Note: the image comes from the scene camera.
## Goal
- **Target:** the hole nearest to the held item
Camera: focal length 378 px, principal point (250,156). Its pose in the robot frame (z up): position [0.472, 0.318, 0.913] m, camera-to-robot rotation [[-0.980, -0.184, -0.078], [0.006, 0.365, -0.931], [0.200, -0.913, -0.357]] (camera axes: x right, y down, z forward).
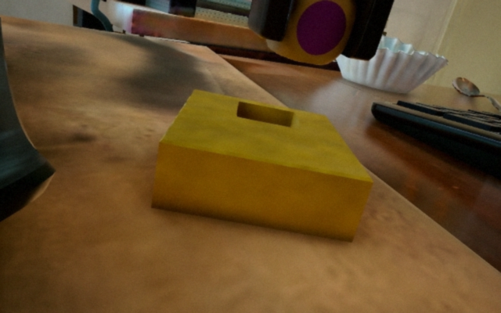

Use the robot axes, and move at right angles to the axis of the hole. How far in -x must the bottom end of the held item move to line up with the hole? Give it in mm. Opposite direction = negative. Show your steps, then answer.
Move right ≈ -5.3 mm, along [-0.99, 0.13, 0.00]
Move away from the camera ≈ 5.3 mm, along [-0.13, -0.99, 0.00]
x: -5.3 × -0.99 + 5.3 × -0.13 = 4.6 mm
So: -4.6
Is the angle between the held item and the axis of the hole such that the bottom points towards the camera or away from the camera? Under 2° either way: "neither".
away
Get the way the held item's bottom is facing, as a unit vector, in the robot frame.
[0.03, -0.13, -0.99]
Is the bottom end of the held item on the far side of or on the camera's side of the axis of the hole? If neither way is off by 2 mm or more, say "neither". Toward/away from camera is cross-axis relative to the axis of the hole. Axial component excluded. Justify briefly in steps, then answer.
Bottom at (298,54), hole at (268,114)
Gap along the axis ≈ 22.6 mm
Pushed straight in, it lands at (282,121)
Its miss has a component of 3.8 px towards the camera
Scale that way ≈ 0.72 px/mm
Offset = 3.8 / 0.72 = 5.3 mm
So: camera's side
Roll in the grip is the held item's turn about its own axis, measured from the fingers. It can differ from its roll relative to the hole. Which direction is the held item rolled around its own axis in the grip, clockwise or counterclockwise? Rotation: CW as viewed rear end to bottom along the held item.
counterclockwise
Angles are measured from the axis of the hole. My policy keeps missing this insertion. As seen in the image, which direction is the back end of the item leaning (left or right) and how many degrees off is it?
Right, 3 degrees
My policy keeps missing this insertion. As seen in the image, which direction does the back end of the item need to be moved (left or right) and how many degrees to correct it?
Left, 3 degrees
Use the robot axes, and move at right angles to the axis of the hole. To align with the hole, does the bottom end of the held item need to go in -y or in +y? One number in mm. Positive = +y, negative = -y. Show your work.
Move right ≈ -5.3 mm, along [-0.99, 0.13, 0.00]
Move away from the camera ≈ 5.3 mm, along [-0.13, -0.99, 0.00]
y: -5.3 × 0.13 + 5.3 × -0.99 = -5.9 mm
So: -5.9
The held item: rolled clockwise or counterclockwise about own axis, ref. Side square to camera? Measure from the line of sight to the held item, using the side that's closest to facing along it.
counterclockwise
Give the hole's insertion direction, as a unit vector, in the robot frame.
[0.00, 0.00, -1.00]
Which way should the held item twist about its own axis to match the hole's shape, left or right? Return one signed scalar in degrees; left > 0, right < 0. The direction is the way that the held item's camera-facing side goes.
15
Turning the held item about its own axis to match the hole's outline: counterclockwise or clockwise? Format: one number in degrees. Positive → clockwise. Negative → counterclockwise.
15
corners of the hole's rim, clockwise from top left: (238,101), (294,112), (302,129), (236,116)
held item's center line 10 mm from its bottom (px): (307,22)
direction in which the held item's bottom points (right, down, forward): [-0.23, 0.85, 0.48]
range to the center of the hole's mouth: 13.5 cm
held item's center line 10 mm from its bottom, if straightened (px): (306,21)
